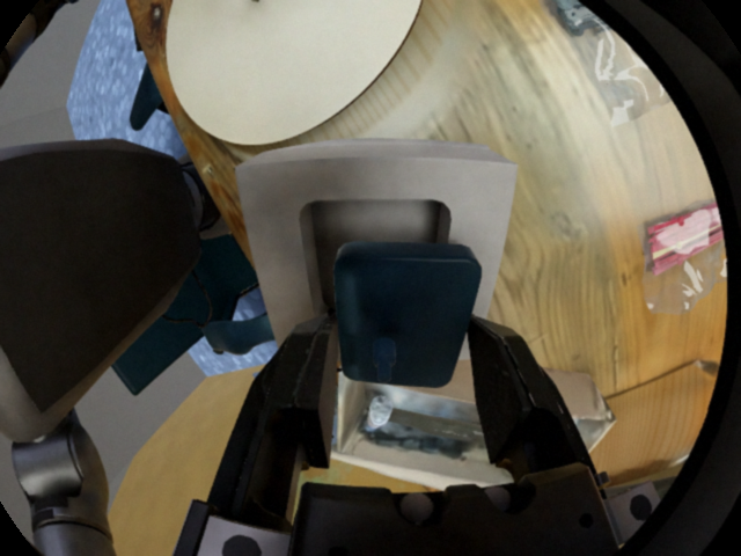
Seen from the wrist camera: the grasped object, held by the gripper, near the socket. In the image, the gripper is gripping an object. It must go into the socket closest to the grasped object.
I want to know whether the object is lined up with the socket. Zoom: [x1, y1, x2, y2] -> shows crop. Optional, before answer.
[270, 80, 590, 400]
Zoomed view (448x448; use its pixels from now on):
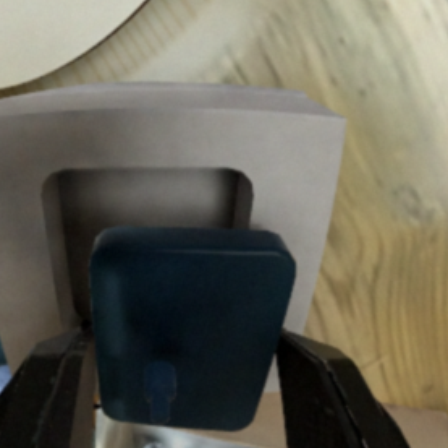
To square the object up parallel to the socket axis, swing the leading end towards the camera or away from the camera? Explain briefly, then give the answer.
Leading end at (185, 331)
30 mm back along its center line: (193, 417)
If it were straight, that would be at (193, 422)
The difference has a component of 4.2 px towards the camera
At about 2.79 px/mm, that's 4.2 / 2.79 = 1.5 mm
Its back end leans asin(1.5 / 30) = 3° that way, so its leading end points away from the camera
Answer: Towards
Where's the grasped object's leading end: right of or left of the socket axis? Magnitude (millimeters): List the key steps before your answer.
Leading end at (185, 331), socket at (148, 284)
Gap along the axis ≈ 7.9 mm
Pushed straight in, it lands at (183, 312)
Its miss has a component of 34.5 px right
Scale that way ≈ 3.65 px/mm
Offset = 34.5 / 3.65 = 9.5 mm
Answer: Right, 9.5 mm
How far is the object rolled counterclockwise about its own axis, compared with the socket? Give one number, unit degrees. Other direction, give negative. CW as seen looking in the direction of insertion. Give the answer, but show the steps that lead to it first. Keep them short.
Across its leading end, its midline runs from (98, 329) to (269, 331)
Matched to the socket, that would run from (98, 330) to (269, 329)
So it's rolled about 1° clockwise
Answer: -1
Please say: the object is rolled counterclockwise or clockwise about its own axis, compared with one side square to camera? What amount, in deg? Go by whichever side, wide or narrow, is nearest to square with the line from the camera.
Clockwise, 8°
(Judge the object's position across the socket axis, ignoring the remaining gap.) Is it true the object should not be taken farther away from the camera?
Yes
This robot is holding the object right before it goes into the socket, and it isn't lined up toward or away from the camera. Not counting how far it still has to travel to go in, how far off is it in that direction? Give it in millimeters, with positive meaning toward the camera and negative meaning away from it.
-10.1 mm
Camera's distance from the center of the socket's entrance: 11.1 cm
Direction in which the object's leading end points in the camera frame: [0.03, -0.51, 0.86]
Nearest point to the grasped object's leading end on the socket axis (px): (147, 302)
